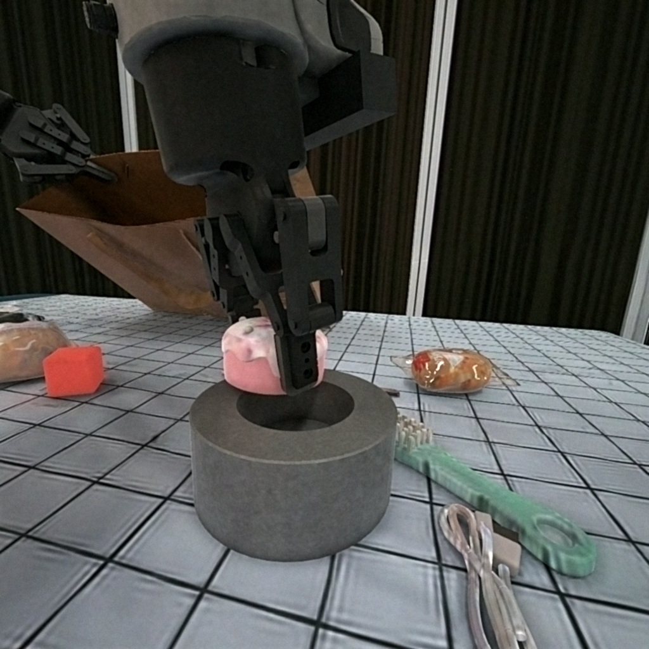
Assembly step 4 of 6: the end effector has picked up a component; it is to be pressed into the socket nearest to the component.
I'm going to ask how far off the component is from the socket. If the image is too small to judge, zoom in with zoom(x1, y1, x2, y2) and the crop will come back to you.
zoom(190, 330, 440, 580)
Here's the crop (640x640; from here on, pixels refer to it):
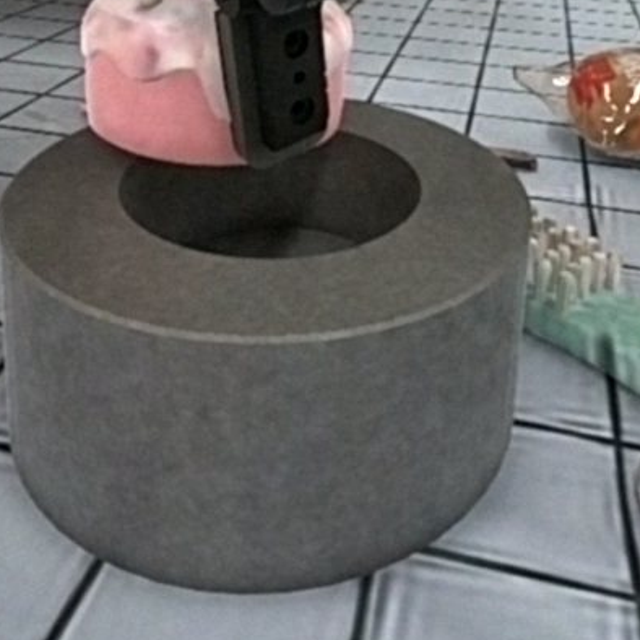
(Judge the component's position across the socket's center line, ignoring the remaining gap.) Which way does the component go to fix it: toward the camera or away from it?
Toward the camera, 28.1 mm.
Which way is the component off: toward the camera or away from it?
Away from the camera, 28.1 mm.
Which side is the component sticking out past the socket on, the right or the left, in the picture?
left
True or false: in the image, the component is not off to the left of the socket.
False
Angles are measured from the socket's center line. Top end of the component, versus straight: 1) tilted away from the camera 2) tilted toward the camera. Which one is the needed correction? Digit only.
2
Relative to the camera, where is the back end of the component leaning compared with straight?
Away from the camera
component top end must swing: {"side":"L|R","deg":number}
{"side":"L","deg":2}
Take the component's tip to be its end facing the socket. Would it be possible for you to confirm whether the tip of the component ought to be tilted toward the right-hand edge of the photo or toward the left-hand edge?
It ought to be tilted toward the right-hand edge.
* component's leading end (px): (216, 120)
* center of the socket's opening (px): (272, 178)
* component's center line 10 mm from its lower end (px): (218, 84)
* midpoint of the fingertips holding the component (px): (216, 104)
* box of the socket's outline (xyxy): [118, 122, 421, 259]
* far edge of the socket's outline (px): (268, 122)
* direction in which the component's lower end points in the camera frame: [-0.07, 0.98, 0.18]
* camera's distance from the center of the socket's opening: 19.7 cm
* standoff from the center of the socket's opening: 3.1 mm
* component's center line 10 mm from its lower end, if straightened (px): (216, 84)
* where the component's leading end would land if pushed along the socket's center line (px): (216, 132)
